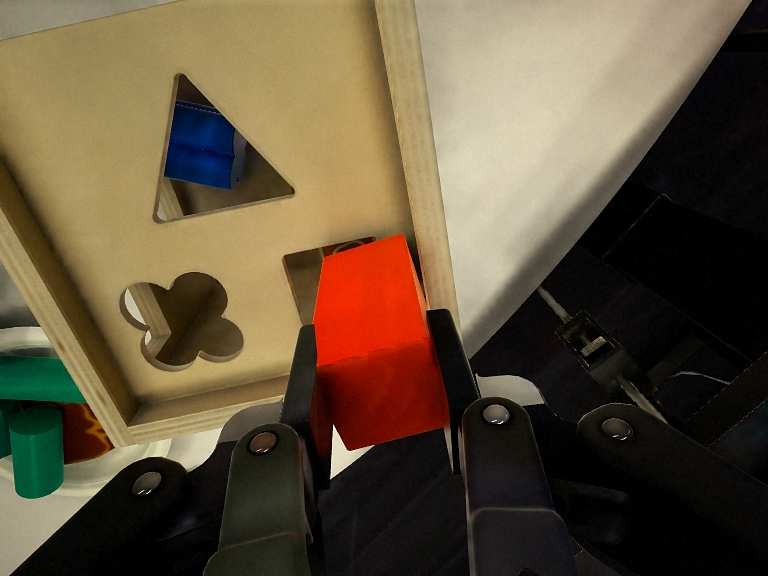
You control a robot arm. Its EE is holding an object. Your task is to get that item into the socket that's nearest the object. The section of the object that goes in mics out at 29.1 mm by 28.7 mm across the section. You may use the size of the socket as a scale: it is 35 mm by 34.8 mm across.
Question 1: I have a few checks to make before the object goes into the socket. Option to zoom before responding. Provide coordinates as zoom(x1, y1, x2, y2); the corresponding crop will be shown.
zoom(210, 90, 540, 420)
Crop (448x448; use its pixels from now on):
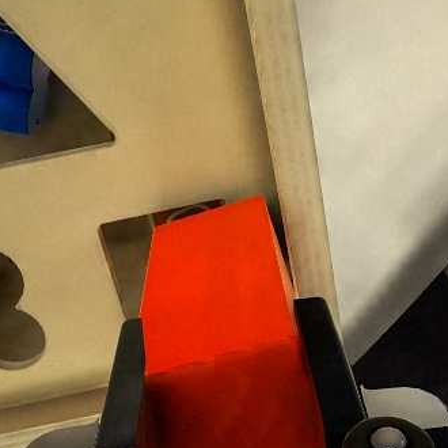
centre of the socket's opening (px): (176, 270)
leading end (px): (225, 257)
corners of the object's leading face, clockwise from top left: (152, 226), (262, 191), (292, 287), (191, 317)
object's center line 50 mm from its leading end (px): (235, 382)
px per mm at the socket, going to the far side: 3.3
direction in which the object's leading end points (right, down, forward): [-0.05, -0.49, 0.87]
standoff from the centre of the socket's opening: 6.1 mm
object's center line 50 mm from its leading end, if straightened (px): (239, 367)
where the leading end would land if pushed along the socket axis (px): (223, 248)
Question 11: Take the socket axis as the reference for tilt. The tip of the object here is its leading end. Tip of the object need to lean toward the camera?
No
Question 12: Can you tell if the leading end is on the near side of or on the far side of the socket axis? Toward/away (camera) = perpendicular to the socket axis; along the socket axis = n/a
near side
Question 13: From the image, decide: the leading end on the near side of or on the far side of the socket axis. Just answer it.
near side
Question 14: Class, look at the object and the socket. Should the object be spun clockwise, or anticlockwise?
clockwise
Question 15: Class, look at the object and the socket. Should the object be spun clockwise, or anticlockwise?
clockwise
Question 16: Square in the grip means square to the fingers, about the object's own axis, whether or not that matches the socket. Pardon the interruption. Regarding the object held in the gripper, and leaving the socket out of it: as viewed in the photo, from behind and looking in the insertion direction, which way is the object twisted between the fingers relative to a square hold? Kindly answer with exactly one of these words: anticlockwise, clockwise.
anticlockwise
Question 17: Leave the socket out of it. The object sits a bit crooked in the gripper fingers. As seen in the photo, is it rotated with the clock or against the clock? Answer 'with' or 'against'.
against
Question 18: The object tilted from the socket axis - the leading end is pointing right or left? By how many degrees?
right, 1°
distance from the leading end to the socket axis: 14.2 mm
